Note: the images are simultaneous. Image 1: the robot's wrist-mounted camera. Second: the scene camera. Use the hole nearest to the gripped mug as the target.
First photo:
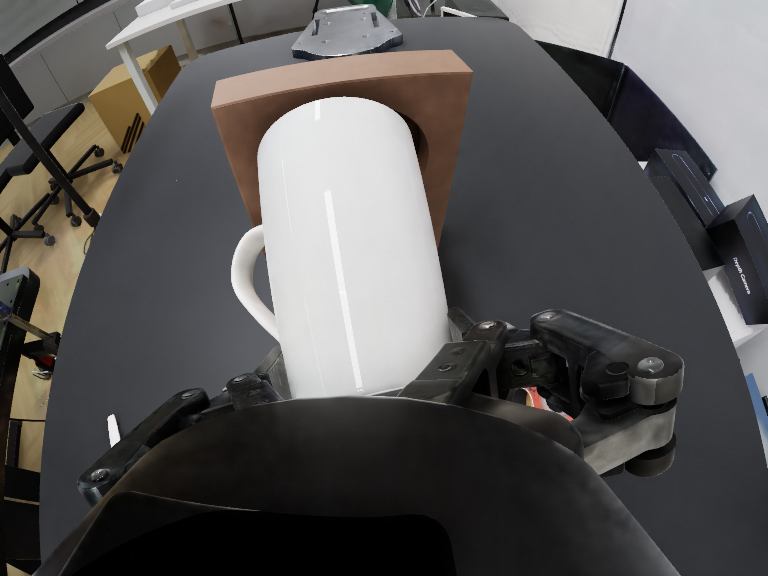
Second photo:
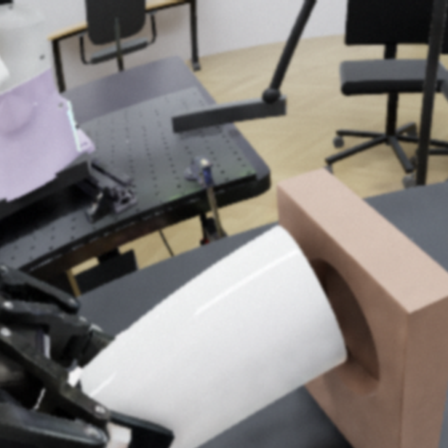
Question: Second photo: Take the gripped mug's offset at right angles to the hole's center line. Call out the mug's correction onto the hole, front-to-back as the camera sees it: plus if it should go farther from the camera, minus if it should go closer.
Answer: +3.3 mm
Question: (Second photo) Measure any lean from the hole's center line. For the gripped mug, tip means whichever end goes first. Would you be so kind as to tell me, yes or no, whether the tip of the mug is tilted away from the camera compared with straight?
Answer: No
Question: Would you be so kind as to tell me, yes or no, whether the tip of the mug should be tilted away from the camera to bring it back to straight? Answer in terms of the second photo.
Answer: Yes
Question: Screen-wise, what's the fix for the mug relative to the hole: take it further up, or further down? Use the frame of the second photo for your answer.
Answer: Take it further down on the screen.
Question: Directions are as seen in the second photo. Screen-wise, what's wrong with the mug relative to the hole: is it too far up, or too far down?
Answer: It's too far up on the screen.
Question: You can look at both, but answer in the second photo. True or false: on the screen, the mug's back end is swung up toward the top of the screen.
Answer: False
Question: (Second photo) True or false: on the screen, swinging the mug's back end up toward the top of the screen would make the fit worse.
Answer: False
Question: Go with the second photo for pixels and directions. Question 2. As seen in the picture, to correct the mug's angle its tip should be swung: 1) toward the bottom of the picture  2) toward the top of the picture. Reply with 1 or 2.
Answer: 1
